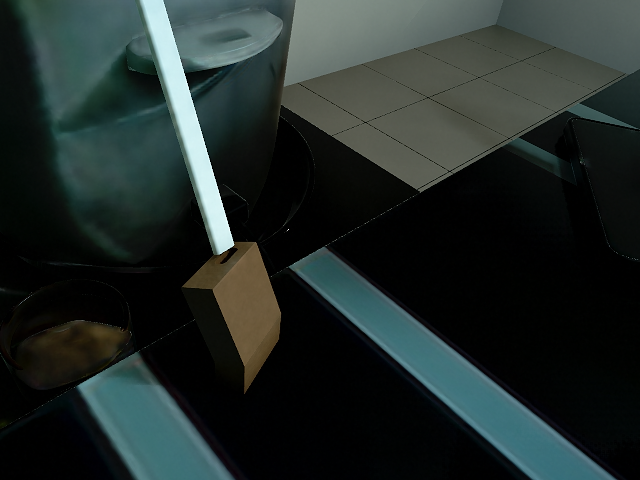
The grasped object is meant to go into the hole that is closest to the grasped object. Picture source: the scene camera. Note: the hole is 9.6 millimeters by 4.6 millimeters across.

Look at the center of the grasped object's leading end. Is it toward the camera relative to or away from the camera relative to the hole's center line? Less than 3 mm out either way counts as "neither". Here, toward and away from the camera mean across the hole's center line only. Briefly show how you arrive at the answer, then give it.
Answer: Leading end at [224, 249], hole at [226, 255]
Gap along the axis ≈ 2.7 mm
Pushed straight in, it lands at [226, 256]
Its miss has a component of 0.7 px toward the camera
Scale that way ≈ 1.39 px/mm
Offset = 0.7 / 1.39 = 0.5 mm
=> neither
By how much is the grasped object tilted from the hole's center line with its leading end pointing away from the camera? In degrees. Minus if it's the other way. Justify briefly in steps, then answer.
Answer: If it were straight, the grasped object would be seen about 64° from end-on
It's seen about 70° from end-on
Its rear end leans 70 - 64 = 6° away from the camera, so its leading end points toward the camera
=> -6
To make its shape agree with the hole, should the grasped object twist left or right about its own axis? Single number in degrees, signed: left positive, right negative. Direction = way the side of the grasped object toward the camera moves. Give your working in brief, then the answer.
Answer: Across its leading end, its midline runs from [215, 254] to [232, 244]
Matched to the hole, that would run from [216, 254] to [230, 244]
So it's rolled about 11° left
=> -11
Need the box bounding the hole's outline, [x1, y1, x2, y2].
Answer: [214, 247, 237, 264]
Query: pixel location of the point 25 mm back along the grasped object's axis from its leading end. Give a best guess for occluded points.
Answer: [201, 175]
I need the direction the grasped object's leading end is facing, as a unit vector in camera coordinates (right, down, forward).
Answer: [0.20, 0.90, 0.38]
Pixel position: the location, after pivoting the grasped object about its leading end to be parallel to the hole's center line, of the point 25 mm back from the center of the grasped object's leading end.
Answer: [196, 179]
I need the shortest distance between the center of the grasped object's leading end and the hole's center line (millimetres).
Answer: 0.5
